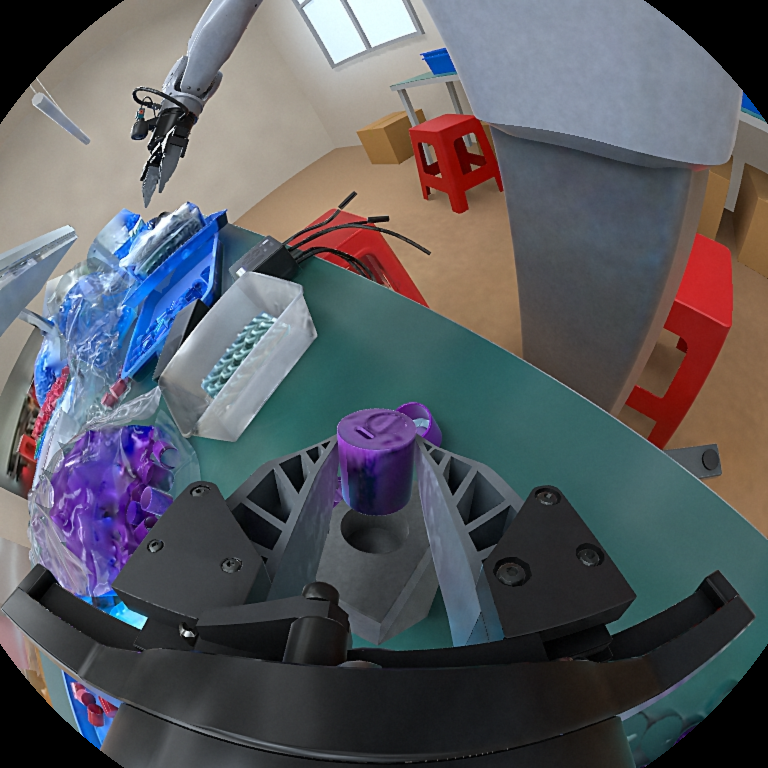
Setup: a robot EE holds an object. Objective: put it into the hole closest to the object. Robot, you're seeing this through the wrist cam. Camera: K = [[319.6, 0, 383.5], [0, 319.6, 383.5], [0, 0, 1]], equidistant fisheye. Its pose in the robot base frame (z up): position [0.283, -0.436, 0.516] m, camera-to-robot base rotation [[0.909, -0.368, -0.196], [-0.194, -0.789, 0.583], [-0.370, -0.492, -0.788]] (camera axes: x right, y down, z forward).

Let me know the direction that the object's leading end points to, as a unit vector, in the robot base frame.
[-0.42, -0.48, -0.77]

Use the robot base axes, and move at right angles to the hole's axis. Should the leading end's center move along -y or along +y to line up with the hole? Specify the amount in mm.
-y, 2 mm

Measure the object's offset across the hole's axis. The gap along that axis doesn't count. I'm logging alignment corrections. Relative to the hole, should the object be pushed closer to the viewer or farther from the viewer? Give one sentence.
It should be pushed closer to the viewer.

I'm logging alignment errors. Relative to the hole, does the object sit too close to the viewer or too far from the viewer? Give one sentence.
It sits too far from the viewer.

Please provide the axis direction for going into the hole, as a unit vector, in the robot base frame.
[-0.47, -0.47, -0.75]

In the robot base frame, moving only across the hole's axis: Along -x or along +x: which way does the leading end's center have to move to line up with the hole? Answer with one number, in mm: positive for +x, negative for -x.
0

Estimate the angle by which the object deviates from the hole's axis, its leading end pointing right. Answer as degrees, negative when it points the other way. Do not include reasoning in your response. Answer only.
3.0

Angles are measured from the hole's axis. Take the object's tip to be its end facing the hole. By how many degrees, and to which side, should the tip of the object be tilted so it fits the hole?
3.0° to the left

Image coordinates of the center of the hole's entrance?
[374, 526]

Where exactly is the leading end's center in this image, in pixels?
[377, 491]

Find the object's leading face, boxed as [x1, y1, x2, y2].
[342, 469, 411, 516]

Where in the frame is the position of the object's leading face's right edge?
[411, 491]

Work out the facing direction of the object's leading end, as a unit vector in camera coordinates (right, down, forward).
[-0.01, 0.91, 0.40]

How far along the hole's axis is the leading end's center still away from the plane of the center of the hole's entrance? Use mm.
19 mm

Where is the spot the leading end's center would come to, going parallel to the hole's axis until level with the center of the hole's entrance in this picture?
[375, 522]

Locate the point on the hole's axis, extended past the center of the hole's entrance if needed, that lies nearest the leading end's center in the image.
[376, 495]
